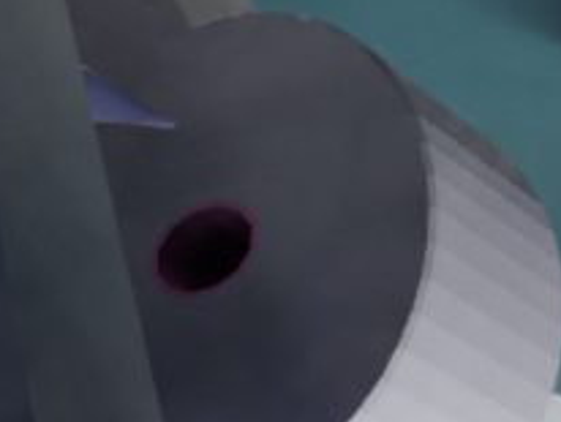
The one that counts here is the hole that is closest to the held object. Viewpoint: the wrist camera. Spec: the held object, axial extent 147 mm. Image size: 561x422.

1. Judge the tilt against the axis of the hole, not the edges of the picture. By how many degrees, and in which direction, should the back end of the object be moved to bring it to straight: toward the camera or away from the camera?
11°, away from the camera

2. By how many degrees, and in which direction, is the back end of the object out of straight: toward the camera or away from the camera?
11°, toward the camera

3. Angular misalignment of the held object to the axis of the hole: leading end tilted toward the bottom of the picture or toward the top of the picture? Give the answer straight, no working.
up

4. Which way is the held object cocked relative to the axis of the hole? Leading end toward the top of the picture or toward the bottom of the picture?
up

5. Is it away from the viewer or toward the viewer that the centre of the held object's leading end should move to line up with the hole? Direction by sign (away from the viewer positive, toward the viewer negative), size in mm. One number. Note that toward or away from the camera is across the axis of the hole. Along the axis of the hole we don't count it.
0.3
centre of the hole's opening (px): [203, 249]
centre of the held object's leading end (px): [173, 124]
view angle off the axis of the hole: 40°
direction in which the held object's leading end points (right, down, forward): [0.54, 0.28, 0.79]
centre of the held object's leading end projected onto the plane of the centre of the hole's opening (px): [250, 173]
